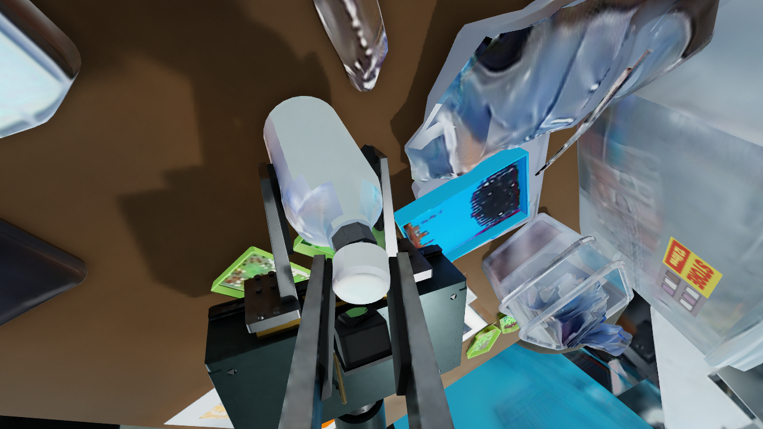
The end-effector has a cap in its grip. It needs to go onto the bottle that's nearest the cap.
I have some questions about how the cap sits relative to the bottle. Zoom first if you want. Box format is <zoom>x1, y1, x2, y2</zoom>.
<zoom>310, 210, 410, 310</zoom>
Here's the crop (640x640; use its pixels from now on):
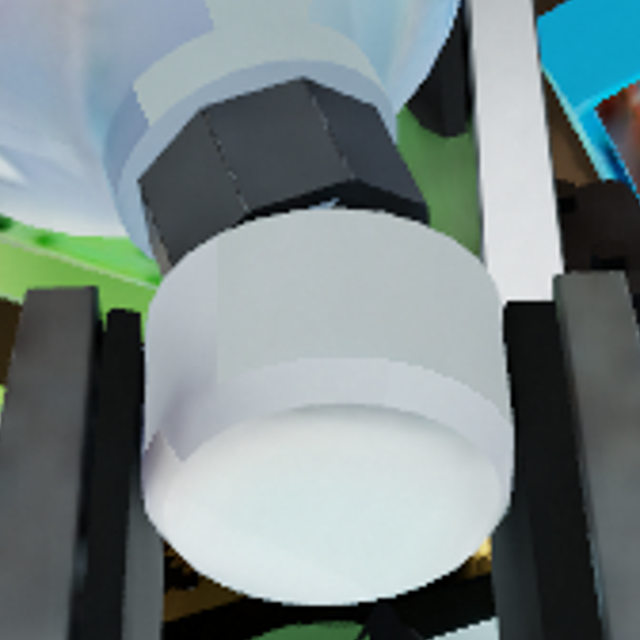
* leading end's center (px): (326, 332)
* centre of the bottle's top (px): (309, 279)
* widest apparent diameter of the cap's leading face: 358 px
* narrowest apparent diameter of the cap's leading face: 232 px
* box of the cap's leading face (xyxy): [146, 209, 504, 442]
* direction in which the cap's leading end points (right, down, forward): [-0.08, -0.67, 0.74]
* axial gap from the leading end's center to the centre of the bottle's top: 3.4 mm
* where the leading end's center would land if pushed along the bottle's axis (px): (308, 292)
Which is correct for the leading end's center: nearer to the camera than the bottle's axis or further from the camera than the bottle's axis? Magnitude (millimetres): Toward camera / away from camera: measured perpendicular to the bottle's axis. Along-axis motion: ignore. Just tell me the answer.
further, 1.1 mm
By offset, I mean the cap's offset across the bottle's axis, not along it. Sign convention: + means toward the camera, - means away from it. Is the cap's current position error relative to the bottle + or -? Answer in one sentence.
The error is -.
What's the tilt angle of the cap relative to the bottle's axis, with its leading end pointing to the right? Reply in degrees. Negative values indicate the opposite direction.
17
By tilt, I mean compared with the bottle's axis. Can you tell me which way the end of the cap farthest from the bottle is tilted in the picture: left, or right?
Left
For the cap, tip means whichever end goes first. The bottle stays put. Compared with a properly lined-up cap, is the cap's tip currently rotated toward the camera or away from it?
The tip is rotated 6° away from the camera.
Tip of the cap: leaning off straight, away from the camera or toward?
Away
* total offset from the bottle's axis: 1.2 mm
